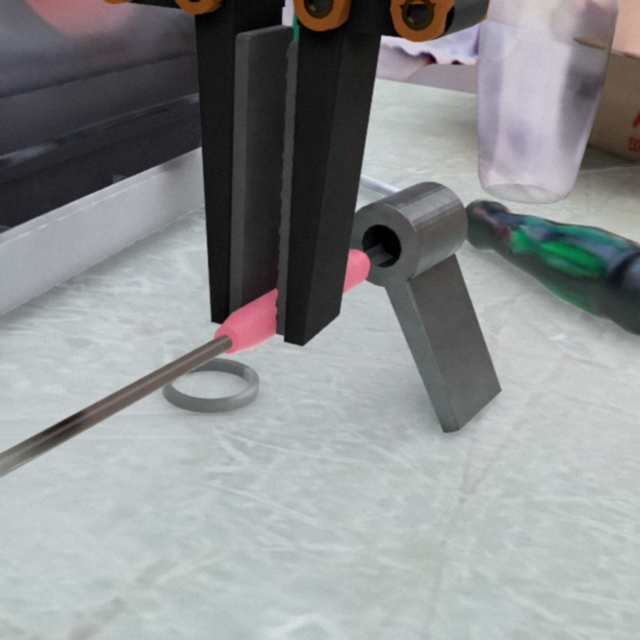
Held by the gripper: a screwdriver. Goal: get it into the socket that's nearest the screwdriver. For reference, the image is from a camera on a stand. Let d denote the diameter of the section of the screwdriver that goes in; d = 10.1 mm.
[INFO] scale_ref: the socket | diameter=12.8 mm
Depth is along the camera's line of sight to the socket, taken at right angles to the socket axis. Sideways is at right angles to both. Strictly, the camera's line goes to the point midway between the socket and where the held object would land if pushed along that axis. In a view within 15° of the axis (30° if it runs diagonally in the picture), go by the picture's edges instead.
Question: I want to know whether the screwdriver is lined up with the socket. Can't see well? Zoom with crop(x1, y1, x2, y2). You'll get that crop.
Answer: crop(320, 210, 420, 310)
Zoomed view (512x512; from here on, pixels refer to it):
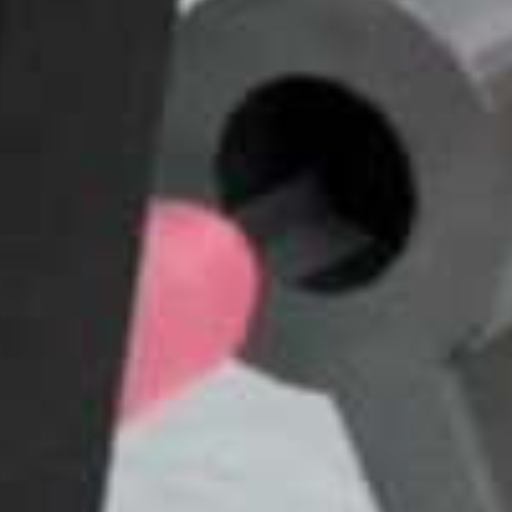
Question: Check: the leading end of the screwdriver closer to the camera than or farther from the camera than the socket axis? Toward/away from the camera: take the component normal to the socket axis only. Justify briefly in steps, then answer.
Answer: Leading end at (198, 271), socket at (314, 185)
Gap along the axis ≈ 12.2 mm
Pushed straight in, it lands at (309, 214)
Its miss has a component of 17.3 px farther from the camera
Scale that way ≈ 15.12 px/mm
Offset = 17.3 / 15.12 = 1.1 mm
Answer: Farther
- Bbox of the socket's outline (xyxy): [216, 73, 414, 296]
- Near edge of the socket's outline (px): (401, 140)
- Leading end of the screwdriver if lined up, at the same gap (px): (202, 241)
